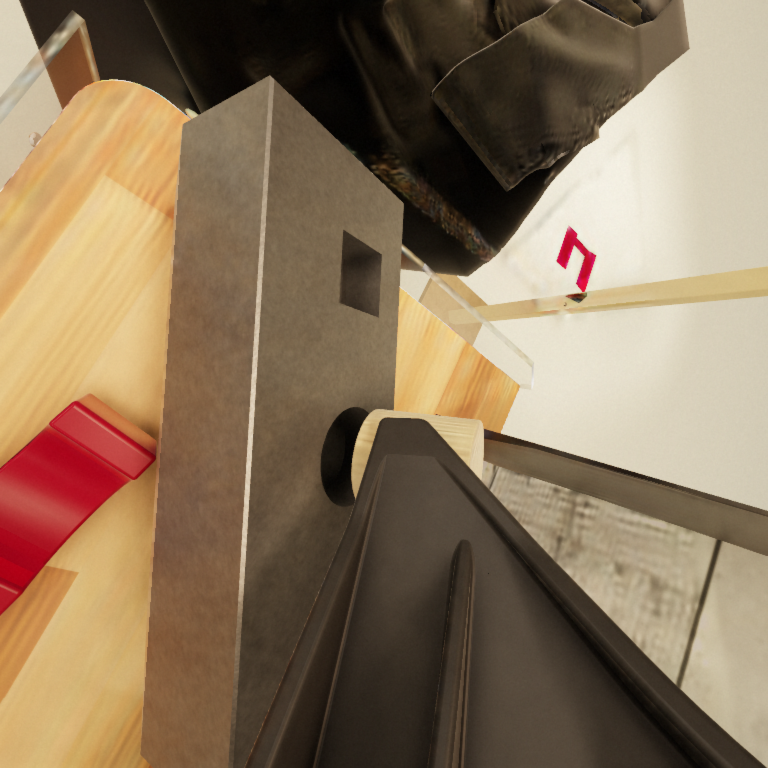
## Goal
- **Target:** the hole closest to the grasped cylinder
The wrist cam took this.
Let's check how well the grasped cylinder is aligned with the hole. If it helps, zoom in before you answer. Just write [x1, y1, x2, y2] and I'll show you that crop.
[260, 320, 530, 590]
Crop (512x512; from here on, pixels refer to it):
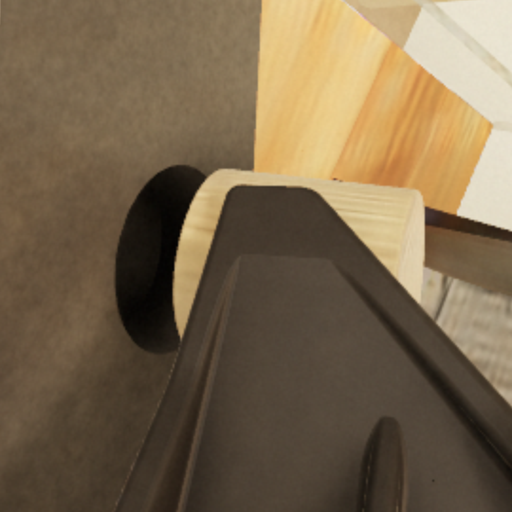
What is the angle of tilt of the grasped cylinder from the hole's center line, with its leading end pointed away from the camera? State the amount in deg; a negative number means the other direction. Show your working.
Leading end at (212, 259)
20 mm back along its center line: (342, 280)
If it were straight, that would be at (334, 277)
The difference has a component of 9.8 px away from the camera
At about 2.76 px/mm, that's 9.8 / 2.76 = 3.6 mm
Its back end leans asin(3.6 / 20) = 10° that way, so its leading end points towards the camera
Answer: -10
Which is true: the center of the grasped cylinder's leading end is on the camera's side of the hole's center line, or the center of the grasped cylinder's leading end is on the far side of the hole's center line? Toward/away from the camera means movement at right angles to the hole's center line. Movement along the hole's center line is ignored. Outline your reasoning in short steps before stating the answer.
Leading end at (212, 259), hole at (176, 258)
Gap along the axis ≈ 5.4 mm
Pushed straight in, it lands at (183, 255)
Its miss has a component of 6.8 px away from the camera
Scale that way ≈ 3.68 px/mm
Offset = 6.8 / 3.68 = 1.8 mm
Answer: far side
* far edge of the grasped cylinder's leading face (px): (243, 264)
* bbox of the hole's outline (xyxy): [114, 164, 225, 354]
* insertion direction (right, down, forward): [-0.85, -0.03, 0.52]
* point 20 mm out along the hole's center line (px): (293, 275)
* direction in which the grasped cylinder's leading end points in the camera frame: [-0.93, -0.08, 0.36]
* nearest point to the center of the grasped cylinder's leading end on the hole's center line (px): (205, 262)
